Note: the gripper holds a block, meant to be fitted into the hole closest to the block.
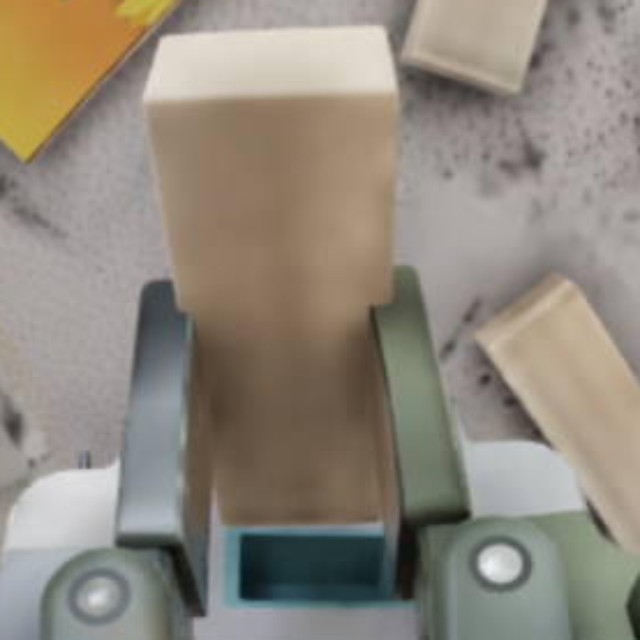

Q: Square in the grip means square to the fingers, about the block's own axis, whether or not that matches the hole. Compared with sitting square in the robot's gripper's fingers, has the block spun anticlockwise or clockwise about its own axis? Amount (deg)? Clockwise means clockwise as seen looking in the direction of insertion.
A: 2° clockwise

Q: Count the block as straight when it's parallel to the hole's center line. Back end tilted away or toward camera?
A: toward

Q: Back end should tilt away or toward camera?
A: away

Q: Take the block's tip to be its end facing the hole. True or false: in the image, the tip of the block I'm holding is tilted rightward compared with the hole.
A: True

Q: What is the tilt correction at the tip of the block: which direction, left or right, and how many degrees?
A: Left, 5°

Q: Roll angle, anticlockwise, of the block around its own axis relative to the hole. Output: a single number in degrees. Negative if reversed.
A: -2

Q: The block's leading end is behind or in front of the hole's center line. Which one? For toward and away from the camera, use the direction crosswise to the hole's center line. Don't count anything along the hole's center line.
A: in front

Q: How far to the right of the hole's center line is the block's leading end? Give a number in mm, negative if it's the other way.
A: -3.9

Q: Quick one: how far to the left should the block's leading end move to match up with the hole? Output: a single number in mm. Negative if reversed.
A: -3.9
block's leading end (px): [300, 489]
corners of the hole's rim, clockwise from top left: [239, 533], [386, 536], [397, 601], [238, 600]
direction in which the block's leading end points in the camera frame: [0.03, 0.74, 0.67]
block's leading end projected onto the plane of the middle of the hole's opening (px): [293, 568]
